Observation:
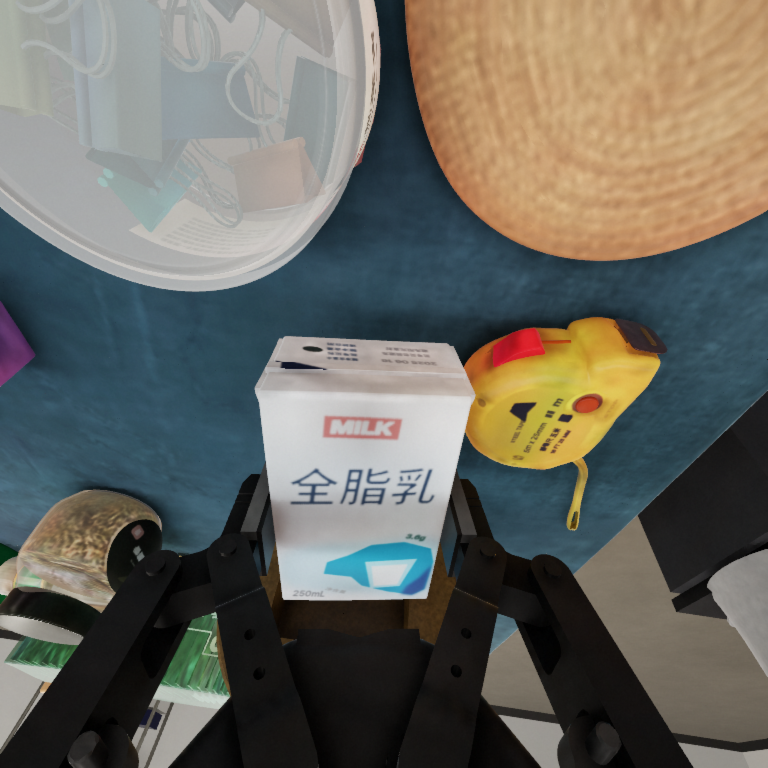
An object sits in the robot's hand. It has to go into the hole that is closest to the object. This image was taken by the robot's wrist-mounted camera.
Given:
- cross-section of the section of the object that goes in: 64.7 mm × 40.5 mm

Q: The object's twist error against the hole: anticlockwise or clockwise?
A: The twist error is anticlockwise.
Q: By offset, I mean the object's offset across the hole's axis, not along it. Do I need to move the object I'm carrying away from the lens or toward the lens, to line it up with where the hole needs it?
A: I need to move it toward the lens.
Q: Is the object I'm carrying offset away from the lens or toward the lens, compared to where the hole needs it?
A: It's offset away from the lens.
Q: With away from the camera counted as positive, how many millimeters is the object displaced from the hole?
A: 4.4 mm
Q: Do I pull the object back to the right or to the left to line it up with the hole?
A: left
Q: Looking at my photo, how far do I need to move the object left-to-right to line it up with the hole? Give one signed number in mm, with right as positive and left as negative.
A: -7.0 mm
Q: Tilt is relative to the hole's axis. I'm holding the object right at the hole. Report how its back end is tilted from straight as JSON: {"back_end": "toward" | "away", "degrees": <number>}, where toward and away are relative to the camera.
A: {"back_end": "away", "degrees": 11}
